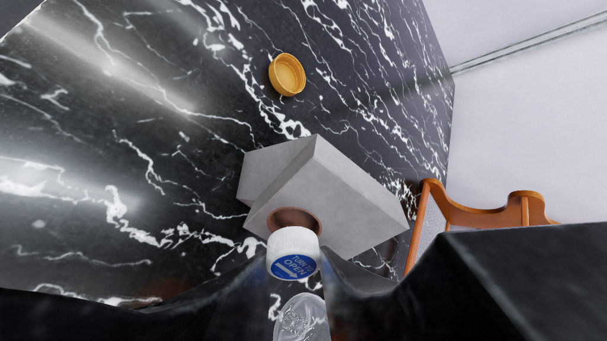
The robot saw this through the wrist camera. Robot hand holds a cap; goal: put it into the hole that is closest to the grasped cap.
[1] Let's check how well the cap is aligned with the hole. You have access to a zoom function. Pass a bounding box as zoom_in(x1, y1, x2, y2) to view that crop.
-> zoom_in(240, 190, 340, 290)
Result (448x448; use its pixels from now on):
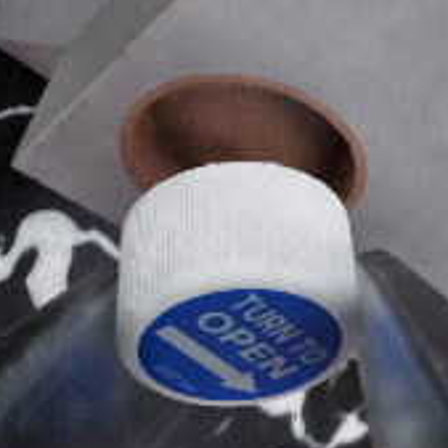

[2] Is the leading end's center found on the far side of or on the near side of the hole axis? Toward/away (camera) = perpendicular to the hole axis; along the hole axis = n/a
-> Far side

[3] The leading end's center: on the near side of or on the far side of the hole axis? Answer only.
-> Far side
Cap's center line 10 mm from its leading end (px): (238, 304)

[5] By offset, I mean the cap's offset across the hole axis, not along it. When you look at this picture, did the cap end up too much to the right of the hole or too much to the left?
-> right

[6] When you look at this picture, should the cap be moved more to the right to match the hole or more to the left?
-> left
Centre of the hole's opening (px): (241, 163)

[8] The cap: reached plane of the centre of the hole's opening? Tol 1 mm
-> No
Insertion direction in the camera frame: [0.13, -0.57, 0.81]
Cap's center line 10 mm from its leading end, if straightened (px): (222, 304)
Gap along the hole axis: 6.9 mm

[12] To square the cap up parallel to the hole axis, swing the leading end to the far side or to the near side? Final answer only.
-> Near side

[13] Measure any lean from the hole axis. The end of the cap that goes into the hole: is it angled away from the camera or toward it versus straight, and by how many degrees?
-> Away from the camera, 2°
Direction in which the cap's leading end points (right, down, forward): [-0.08, -0.57, 0.82]
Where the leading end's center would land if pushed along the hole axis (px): (244, 192)

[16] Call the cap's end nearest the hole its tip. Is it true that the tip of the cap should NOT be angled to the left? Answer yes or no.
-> yes
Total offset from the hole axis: 6.2 mm
